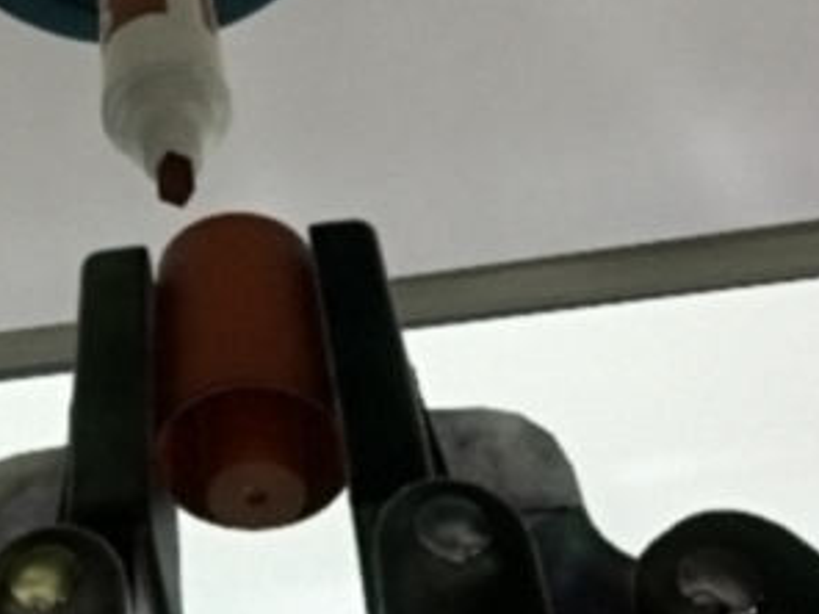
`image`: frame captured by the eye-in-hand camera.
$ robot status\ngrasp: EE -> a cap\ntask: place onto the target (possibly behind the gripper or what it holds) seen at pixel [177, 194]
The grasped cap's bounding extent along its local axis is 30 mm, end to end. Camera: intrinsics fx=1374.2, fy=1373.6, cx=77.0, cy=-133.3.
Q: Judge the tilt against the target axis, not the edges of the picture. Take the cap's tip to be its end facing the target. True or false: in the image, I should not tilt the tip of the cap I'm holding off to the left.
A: False
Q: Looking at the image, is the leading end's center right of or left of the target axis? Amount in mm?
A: 6 mm right
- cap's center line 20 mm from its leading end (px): (248, 412)
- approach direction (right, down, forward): [-0.01, -0.41, 0.91]
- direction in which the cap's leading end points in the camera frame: [0.05, -0.40, 0.92]
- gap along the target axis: 16 mm
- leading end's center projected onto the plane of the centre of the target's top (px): (222, 188)
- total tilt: 3 deg
